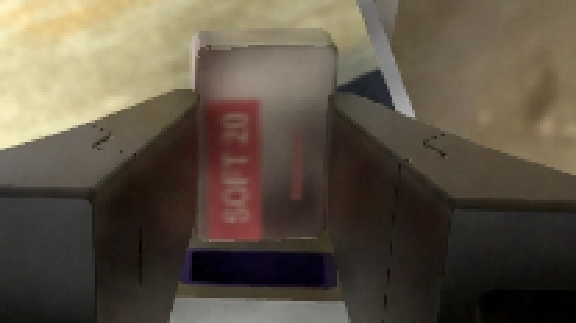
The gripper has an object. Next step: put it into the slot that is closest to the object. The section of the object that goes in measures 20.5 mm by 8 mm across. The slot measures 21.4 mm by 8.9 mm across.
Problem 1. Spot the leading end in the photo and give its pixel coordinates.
(257, 231)
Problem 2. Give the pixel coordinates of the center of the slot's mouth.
(257, 268)
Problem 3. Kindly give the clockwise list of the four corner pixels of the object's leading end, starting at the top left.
(191, 221), (317, 217), (326, 241), (195, 245)
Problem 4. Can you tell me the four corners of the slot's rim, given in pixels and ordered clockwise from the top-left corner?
(191, 250), (323, 254), (326, 286), (188, 282)
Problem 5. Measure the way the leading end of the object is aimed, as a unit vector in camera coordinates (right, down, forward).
[-0.02, 0.90, 0.44]
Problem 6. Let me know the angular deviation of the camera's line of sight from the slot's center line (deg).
56
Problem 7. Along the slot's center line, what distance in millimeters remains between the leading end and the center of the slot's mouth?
6.9 mm
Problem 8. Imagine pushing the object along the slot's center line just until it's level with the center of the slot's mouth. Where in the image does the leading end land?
(256, 268)
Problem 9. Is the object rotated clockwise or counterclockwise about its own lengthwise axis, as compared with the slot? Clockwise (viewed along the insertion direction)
Counterclockwise
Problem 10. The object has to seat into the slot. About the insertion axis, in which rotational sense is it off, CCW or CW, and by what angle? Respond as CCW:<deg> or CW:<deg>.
CCW:7
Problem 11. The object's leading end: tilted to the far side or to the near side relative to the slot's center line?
Near side
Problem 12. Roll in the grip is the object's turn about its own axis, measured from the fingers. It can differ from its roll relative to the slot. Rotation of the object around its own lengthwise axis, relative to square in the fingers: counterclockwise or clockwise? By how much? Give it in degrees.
7° counterclockwise
